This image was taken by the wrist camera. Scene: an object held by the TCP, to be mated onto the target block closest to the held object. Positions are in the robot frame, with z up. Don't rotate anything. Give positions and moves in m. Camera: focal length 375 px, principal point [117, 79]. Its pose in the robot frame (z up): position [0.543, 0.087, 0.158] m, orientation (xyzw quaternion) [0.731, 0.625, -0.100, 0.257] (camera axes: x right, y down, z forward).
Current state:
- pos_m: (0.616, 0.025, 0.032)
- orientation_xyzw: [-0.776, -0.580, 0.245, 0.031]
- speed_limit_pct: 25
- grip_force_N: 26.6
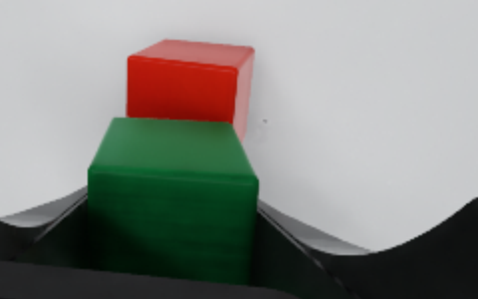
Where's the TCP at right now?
(0.616, 0.025, 0.032)
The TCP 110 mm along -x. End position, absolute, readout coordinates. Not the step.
(0.506, 0.025, 0.032)
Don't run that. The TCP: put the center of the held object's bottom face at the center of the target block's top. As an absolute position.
(0.595, 0.027, 0.021)
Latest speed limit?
25%
